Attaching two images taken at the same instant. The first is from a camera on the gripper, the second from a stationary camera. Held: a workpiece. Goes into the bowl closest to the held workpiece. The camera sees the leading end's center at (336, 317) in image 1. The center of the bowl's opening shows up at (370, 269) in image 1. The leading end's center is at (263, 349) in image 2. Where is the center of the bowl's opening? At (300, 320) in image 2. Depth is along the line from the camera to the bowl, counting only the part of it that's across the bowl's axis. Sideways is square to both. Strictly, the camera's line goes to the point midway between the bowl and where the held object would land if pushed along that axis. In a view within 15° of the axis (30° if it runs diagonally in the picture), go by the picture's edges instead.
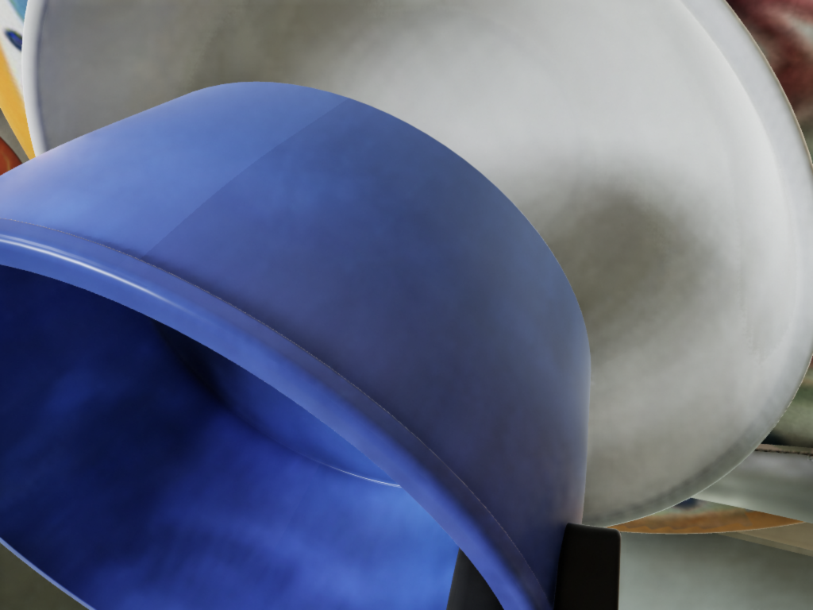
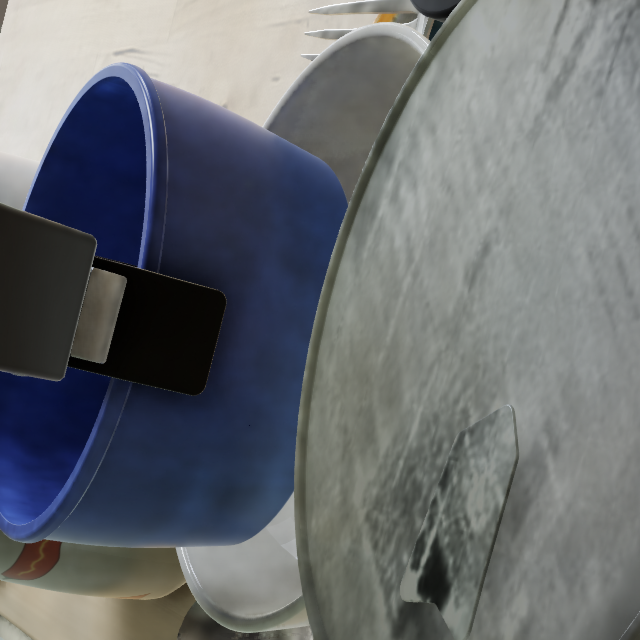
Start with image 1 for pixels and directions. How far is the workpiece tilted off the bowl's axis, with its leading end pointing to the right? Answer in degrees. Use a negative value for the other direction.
-1

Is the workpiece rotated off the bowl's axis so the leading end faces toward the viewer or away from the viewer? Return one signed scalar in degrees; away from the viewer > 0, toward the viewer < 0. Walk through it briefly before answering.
If it were straight, the workpiece would be seen about 51° from end-on
It's seen about 52° from end-on
Its tail end leans 52 - 51 = 1° away from the viewer, so its leading end points toward the viewer
Answer: -1

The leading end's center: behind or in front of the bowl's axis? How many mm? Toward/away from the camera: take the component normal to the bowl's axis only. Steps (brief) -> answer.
Image 1: leading end at (336, 317), bowl at (370, 269)
Image 2: leading end at (263, 349), bowl at (300, 320)
Let g be the gap along the axis, d the offset away from image 1's camera, and s the offset to the right in image 1
s ≈ 0.0 mm
In image 1 it looks 10.6 mm out along the axis: 0.73 g + 0.68 d = 10.6
In image 2 it looks 8.6 mm across the axis (down is positive): 0.83 d + 0.55 s = 8.6
Solving: g = 4.9 mm, d = 10.4 mm
Answer: 10.4 mm behind
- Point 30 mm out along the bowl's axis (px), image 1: (287, 388)
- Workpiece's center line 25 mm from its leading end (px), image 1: (268, 418)
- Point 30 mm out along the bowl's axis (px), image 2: (182, 289)
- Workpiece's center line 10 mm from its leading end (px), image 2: (224, 340)
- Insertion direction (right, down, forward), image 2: [0.88, 0.23, 0.40]
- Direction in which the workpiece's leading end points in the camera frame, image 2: [0.89, 0.22, 0.40]
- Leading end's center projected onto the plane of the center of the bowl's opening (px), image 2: (281, 353)
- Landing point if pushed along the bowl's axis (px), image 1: (348, 300)

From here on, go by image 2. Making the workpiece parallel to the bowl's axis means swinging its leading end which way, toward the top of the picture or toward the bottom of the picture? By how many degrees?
1° down
